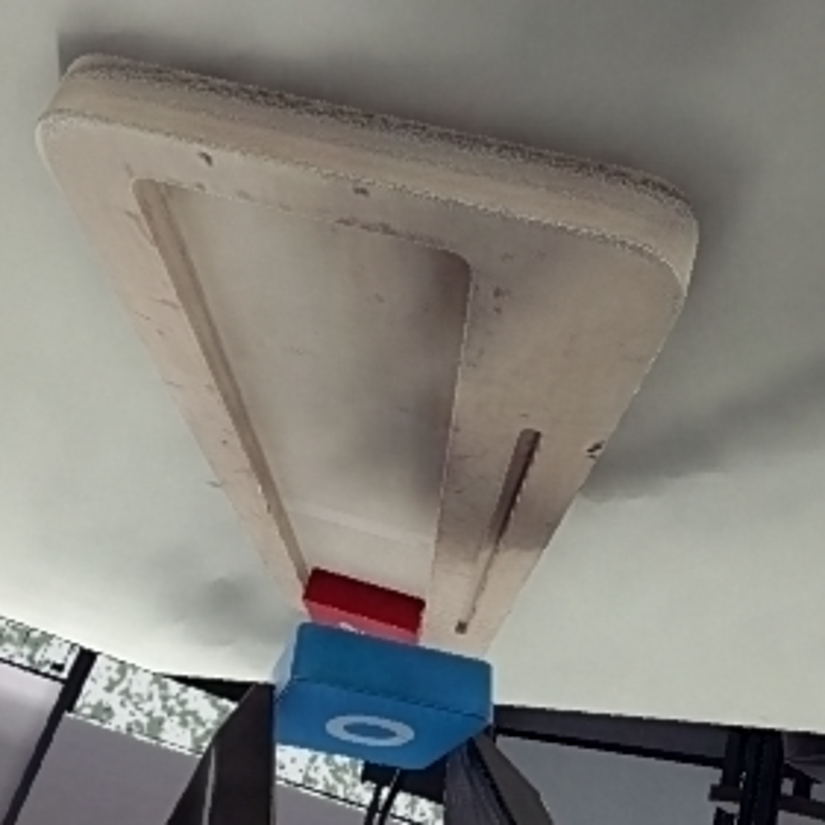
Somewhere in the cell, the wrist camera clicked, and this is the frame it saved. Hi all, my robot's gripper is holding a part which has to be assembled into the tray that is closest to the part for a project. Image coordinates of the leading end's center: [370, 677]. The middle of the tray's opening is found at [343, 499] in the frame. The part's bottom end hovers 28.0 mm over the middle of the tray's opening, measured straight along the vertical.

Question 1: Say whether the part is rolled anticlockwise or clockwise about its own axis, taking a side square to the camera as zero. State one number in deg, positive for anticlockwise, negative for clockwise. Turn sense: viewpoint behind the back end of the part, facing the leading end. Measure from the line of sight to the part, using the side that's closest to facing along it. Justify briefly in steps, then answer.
Across its leading end, its midline runs from [278, 657] to [457, 696]
Square to the camera, that would run from [276, 668] to [465, 687]
So it's rolled about 16° clockwise
So: -16

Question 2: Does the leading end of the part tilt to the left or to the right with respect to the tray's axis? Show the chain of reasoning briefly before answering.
Leading end at [370, 677]
10 mm back along its center line: [365, 734]
If it were straight, that would be at [352, 734]
The difference has a component of 10.9 px to the right
At about 6.0 px/mm, that's 10.9 / 6.0 = 1.8 mm
Its back end leans asin(1.8 / 10) = 10° that way, so its leading end points to the left
So: left

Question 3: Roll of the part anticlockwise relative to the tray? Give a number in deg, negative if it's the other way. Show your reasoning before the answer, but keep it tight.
Across its leading end, its midline runs from [278, 657] to [457, 696]
Matched to the tray, that would run from [277, 669] to [465, 686]
So it's rolled about 18° clockwise
So: -18

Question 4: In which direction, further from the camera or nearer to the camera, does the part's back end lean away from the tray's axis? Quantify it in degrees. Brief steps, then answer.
If it were straight, the part would be seen about 82° from end-on
It's seen about 67° from end-on
Its back end leans 82 - 67 = 15° nearer to the camera, so its leading end points further from the camera
So: 15° nearer

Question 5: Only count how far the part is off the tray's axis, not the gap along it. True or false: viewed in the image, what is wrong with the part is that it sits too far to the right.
True

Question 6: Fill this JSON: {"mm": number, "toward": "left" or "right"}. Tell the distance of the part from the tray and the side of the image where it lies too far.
{"mm": 14.7, "toward": "right"}
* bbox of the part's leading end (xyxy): [260, 617, 499, 723]
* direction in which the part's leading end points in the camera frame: [0.09, -0.85, 0.52]
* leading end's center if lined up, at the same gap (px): [289, 647]
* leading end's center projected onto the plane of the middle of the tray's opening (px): [417, 531]
